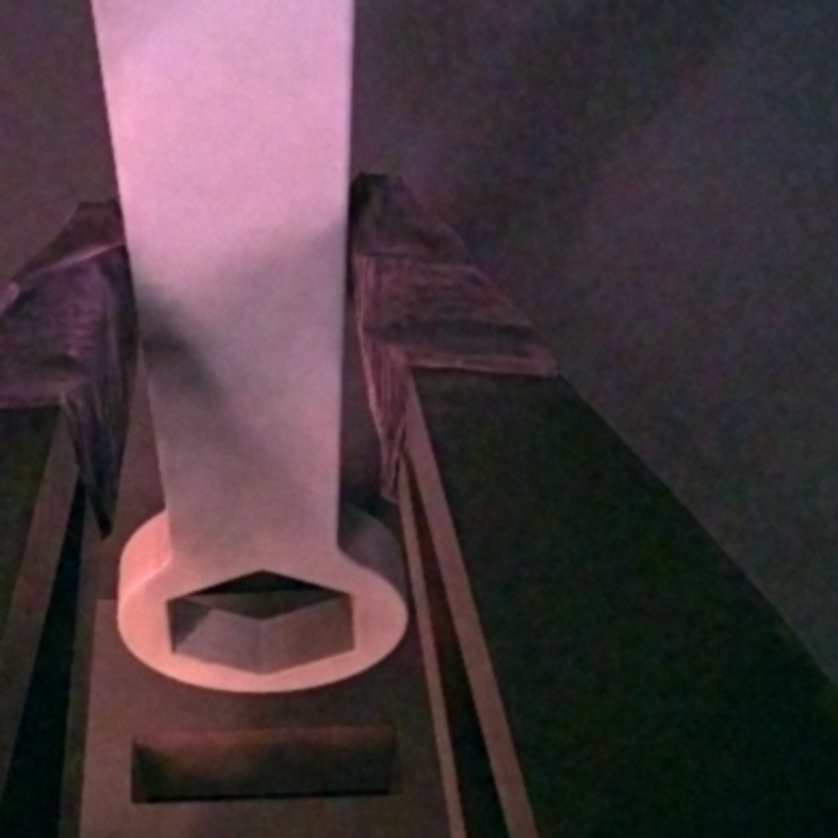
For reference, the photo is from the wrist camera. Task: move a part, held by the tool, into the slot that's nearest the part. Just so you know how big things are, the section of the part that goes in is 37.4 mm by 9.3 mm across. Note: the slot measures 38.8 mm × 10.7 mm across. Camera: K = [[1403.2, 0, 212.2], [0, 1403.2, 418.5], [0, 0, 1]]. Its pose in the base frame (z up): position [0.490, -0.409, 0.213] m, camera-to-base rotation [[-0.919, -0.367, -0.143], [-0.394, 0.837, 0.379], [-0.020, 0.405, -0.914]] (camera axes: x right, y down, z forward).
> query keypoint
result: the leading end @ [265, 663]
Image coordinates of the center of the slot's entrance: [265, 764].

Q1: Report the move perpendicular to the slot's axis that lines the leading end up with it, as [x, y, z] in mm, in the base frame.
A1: [-1.5, 4.5, 8.5]
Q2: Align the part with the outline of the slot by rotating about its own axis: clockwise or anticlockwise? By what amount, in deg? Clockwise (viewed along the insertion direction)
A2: 0.6° anticlockwise
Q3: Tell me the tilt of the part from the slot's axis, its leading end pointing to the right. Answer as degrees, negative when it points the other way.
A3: 0.0
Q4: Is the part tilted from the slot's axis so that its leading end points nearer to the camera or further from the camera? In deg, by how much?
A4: 0.2° nearer
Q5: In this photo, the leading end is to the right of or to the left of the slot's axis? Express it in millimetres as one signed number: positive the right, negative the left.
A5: +0.9
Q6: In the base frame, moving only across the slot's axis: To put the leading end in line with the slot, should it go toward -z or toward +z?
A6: +z
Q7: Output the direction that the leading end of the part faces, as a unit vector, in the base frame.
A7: [-0.39, 0.79, -0.48]
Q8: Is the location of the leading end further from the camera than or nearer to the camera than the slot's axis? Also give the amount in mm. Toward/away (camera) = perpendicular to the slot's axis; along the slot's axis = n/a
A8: 9.7 mm further
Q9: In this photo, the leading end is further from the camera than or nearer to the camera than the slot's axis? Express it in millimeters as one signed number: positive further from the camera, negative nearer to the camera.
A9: +9.7
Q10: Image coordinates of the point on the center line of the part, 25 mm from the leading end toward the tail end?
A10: [260, 571]
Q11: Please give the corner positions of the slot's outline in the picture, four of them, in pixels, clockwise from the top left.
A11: [132, 734], [397, 724], [404, 794], [130, 804]
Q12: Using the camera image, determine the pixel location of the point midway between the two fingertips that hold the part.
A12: [238, 204]
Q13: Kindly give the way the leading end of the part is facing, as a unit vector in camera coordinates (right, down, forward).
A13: [0.06, 0.61, 0.79]
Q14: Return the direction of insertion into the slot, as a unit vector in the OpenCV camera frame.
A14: [0.06, 0.61, 0.79]
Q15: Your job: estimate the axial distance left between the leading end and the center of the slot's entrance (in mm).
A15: 12.1
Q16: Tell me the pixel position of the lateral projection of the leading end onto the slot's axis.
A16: [263, 727]
